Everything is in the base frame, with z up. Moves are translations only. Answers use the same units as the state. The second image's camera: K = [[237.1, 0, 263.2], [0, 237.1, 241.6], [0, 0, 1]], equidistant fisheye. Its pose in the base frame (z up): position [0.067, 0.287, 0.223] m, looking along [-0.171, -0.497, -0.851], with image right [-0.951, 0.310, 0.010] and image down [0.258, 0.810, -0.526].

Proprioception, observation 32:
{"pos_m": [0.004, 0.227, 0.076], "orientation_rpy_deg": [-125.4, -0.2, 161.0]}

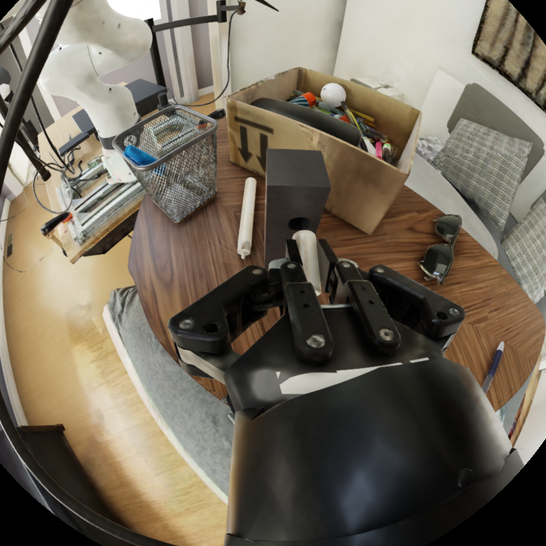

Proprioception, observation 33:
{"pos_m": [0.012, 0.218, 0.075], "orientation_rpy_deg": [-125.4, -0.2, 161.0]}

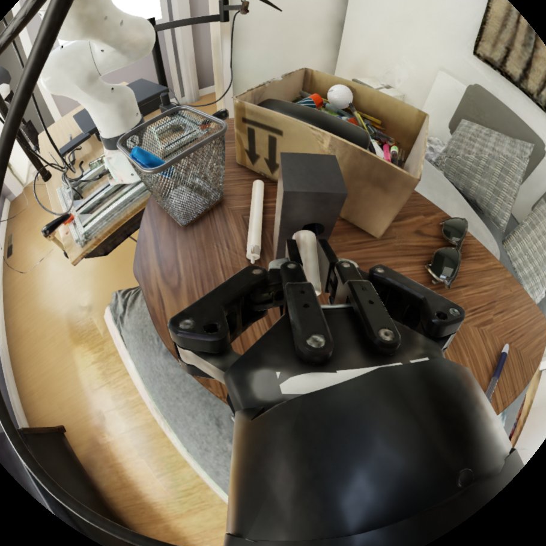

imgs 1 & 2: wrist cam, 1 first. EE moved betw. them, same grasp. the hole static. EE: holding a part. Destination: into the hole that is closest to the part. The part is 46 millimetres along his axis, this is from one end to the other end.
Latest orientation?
[-125.4, -0.2, 161.0]
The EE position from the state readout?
[0.012, 0.218, 0.075]
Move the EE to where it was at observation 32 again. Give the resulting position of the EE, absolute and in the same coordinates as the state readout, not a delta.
[0.004, 0.227, 0.076]
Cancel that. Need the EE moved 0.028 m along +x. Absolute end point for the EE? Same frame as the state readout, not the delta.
[0.040, 0.218, 0.075]
